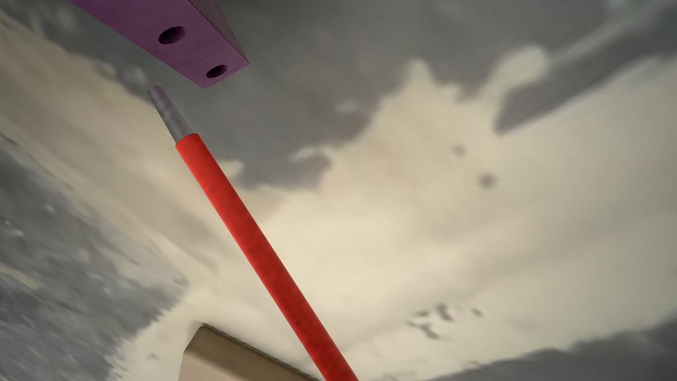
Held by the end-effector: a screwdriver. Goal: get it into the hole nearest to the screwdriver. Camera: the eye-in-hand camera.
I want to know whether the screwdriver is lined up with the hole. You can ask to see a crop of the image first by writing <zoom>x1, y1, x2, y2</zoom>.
<zoom>20, 0, 250, 230</zoom>
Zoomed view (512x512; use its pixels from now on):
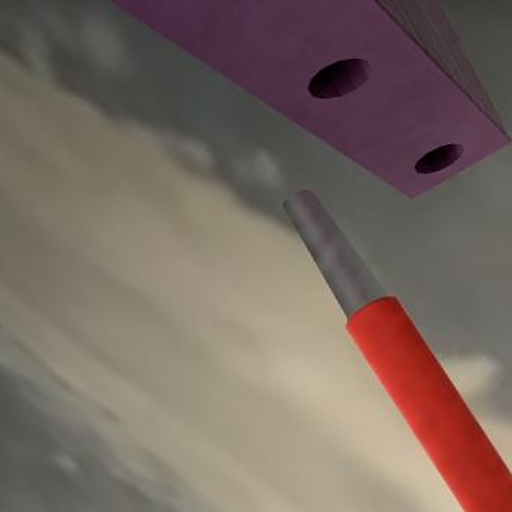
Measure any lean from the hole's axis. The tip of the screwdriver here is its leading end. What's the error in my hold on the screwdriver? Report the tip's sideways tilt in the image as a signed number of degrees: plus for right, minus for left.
-6°
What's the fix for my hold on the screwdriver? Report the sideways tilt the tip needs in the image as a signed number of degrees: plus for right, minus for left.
6°
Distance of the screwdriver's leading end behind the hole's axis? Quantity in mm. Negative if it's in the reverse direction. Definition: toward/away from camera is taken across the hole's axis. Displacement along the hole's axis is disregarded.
-3.9
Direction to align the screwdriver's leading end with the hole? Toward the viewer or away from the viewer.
away
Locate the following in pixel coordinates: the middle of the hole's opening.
(340, 78)
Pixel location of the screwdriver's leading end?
(297, 198)
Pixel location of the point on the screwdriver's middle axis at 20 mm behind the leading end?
(402, 360)
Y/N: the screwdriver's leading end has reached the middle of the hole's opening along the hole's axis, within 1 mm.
no
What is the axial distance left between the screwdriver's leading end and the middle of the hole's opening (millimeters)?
12.1
